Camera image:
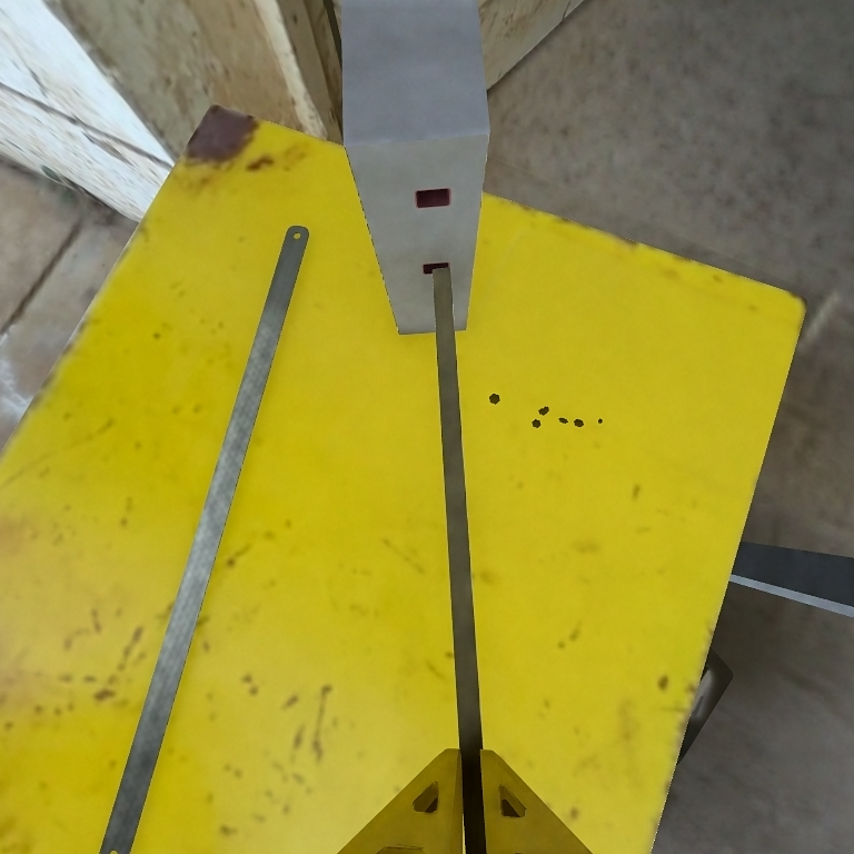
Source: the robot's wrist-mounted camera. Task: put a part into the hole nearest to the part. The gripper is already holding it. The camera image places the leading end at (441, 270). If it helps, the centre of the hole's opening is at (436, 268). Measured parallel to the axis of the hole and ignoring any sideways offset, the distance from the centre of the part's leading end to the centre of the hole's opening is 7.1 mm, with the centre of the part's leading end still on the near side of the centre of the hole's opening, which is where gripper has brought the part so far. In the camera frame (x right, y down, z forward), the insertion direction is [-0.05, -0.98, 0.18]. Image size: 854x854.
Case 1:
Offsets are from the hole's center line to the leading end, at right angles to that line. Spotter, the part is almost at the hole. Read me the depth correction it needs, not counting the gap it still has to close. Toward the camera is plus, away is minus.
-9.7 mm
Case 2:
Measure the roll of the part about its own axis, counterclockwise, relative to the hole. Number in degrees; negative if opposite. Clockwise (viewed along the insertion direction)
5
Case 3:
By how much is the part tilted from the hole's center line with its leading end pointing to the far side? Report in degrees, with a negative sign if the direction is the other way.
1
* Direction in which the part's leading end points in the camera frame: [-0.05, -0.98, 0.20]
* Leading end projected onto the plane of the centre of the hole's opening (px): (440, 251)
